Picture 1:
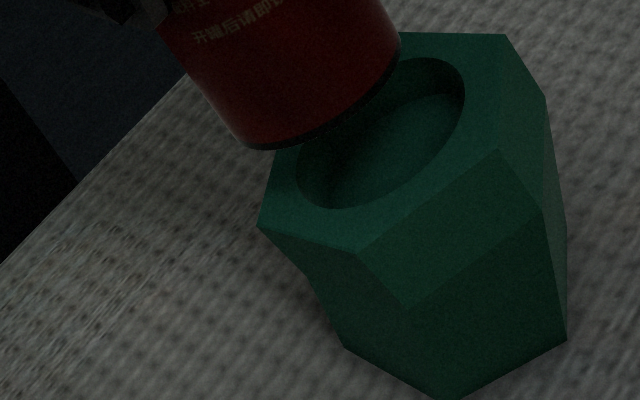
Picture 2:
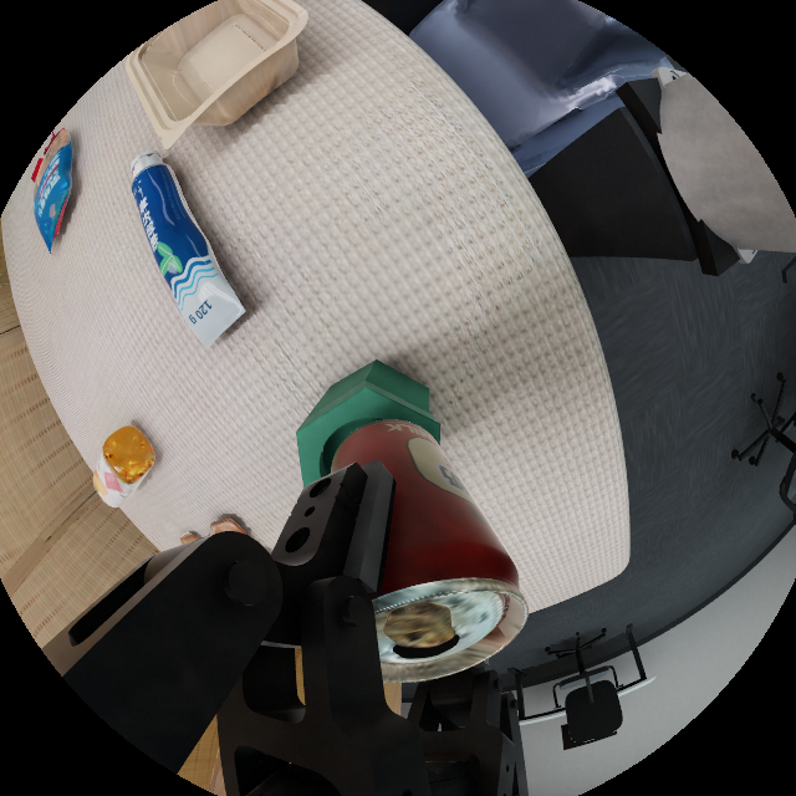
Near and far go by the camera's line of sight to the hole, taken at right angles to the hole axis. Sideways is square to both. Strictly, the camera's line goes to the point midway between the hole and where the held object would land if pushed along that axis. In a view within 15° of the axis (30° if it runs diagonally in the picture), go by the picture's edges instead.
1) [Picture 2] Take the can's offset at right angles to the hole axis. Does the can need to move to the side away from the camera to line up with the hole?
Yes
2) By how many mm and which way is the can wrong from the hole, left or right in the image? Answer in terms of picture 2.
8.3 mm right
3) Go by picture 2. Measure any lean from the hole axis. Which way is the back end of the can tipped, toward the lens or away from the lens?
Away from the lens
